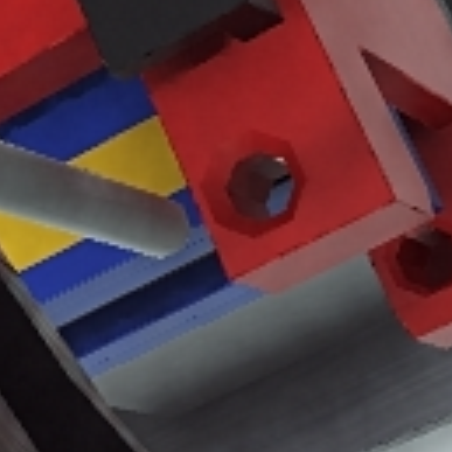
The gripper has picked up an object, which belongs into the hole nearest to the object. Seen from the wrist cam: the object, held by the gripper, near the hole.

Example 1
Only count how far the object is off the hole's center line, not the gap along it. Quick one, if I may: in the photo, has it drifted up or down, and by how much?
Down, 8 mm

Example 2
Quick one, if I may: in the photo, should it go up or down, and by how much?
Up, 8 mm

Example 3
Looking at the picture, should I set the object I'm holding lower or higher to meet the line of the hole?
higher

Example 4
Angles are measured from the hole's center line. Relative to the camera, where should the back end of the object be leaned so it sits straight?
Away from the camera

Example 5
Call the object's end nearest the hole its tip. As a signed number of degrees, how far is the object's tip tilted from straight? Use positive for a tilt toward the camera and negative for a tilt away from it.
-2°

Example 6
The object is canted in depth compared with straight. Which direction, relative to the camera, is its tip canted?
Away from the camera
